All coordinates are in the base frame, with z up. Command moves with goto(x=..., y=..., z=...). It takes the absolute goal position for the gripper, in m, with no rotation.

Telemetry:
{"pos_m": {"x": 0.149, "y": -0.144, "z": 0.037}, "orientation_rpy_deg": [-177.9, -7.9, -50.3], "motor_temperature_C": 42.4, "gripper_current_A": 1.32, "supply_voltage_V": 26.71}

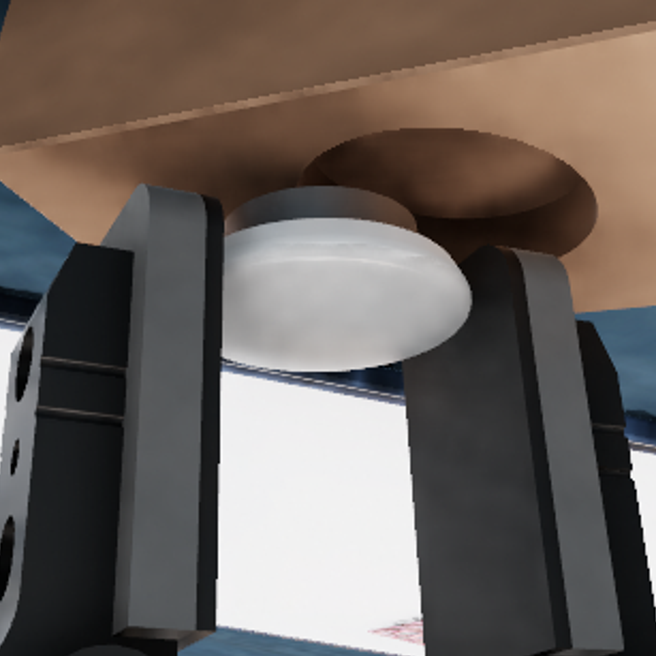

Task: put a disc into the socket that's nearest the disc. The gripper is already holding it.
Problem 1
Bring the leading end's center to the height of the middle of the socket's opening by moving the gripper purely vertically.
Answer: goto(x=0.149, y=-0.144, z=0.033)

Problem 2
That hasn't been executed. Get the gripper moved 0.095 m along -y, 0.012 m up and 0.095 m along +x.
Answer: goto(x=0.244, y=-0.239, z=0.049)
